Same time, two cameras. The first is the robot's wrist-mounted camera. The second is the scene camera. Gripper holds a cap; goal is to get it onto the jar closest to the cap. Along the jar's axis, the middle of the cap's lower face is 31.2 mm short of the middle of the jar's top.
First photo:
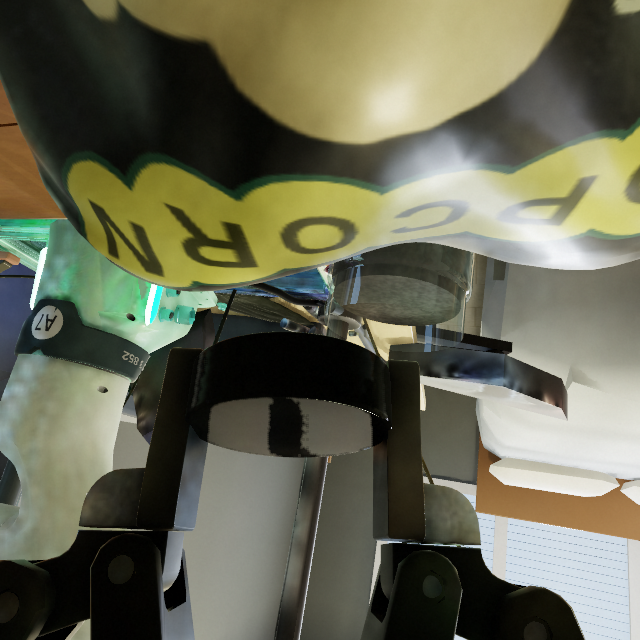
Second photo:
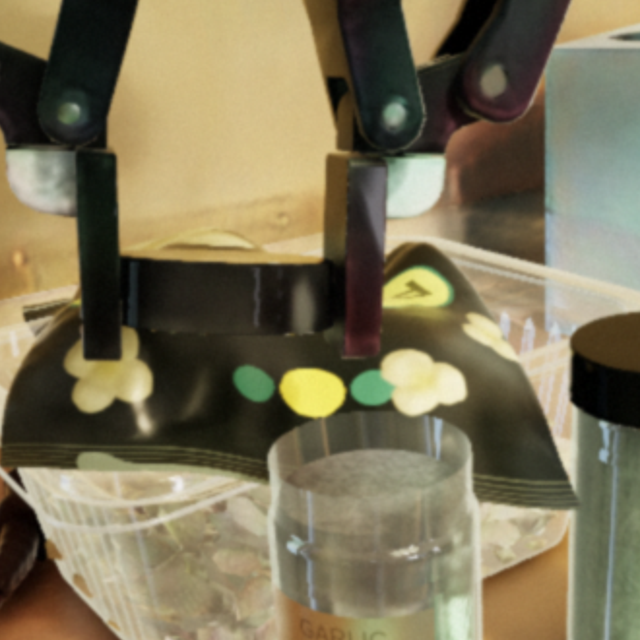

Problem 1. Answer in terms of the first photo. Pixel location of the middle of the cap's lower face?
(292, 377)

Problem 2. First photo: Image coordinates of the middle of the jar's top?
(395, 303)

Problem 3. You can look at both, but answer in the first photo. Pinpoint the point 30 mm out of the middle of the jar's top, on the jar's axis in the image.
(381, 405)

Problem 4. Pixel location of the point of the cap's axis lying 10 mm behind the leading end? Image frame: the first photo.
(290, 419)

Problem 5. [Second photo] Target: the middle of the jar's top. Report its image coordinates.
(371, 488)

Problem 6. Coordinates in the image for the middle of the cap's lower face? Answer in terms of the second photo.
(221, 321)

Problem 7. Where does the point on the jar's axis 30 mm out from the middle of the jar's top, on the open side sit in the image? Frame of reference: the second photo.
(363, 344)

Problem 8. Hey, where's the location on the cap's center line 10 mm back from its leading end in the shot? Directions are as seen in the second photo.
(222, 271)

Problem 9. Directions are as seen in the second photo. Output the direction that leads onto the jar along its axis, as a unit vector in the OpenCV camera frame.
[0.07, 0.91, 0.40]

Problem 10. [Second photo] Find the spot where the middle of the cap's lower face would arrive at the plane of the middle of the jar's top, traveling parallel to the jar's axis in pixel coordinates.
(237, 463)

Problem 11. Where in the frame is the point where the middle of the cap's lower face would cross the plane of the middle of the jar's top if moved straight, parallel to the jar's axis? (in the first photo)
(316, 257)

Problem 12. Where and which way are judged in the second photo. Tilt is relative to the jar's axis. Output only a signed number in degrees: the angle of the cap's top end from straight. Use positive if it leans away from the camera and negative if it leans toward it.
12

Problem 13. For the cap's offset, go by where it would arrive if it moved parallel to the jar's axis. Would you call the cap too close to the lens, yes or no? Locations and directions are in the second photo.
No

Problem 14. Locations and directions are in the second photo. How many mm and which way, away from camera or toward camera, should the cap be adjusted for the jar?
17.1 mm toward the camera.

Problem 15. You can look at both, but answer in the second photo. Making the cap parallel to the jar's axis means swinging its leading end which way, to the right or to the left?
Right

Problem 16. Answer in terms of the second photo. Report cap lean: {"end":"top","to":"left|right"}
{"end":"top","to":"right"}
